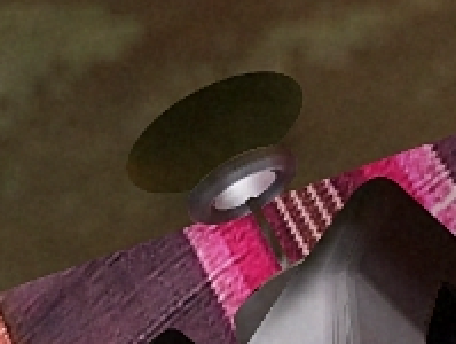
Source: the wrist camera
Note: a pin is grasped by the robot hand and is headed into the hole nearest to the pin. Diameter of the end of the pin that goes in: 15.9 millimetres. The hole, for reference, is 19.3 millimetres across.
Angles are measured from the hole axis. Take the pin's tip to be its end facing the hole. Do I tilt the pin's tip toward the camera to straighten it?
No.

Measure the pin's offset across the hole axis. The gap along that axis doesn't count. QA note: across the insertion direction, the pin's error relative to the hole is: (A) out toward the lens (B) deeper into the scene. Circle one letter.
B

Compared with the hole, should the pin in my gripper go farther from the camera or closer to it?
It should go closer to the camera.

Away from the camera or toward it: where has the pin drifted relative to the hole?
Away from it
